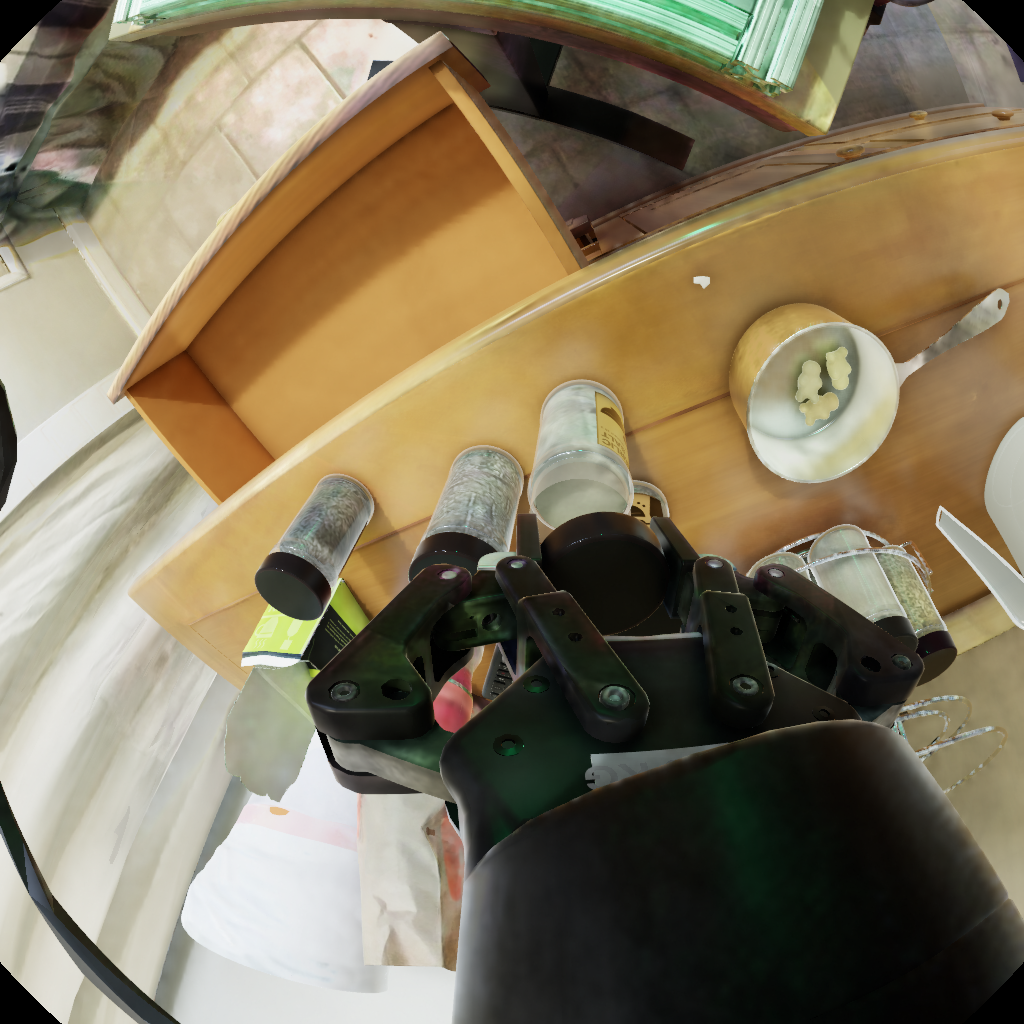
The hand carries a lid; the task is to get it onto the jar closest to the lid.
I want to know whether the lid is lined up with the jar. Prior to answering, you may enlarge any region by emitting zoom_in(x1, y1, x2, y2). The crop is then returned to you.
zoom_in(480, 430, 710, 660)
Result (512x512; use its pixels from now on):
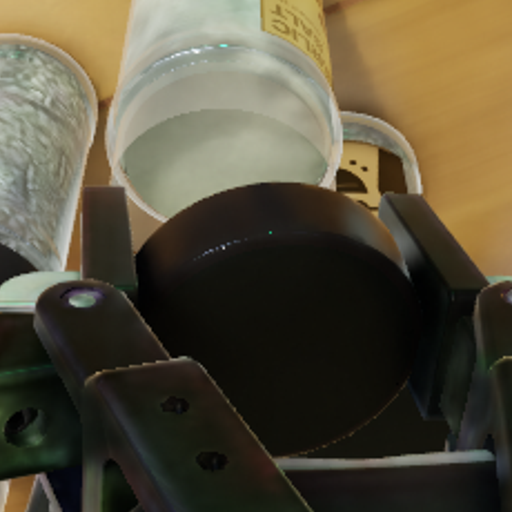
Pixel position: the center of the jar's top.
[223, 156]
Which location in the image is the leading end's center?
[263, 303]
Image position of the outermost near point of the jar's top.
[222, 70]
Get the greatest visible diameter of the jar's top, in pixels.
201
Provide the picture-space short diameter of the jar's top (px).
160
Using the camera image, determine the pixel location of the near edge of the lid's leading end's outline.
[264, 180]
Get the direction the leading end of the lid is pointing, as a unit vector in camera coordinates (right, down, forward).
[0.00, -0.54, 0.84]
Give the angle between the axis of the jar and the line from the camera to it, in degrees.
38
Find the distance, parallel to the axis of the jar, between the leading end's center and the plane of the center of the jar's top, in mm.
38 mm
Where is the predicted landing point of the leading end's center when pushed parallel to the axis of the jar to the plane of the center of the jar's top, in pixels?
[262, 151]
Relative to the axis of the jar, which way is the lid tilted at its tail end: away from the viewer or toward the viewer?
toward
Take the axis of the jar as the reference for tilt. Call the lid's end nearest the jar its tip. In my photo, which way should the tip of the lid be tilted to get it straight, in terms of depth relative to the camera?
Toward the camera
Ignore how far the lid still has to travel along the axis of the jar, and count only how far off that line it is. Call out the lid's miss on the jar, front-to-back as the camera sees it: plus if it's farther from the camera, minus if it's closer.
-1 mm
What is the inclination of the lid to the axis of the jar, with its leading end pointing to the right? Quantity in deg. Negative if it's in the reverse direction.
-8
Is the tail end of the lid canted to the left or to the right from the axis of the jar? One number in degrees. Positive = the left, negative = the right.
-8
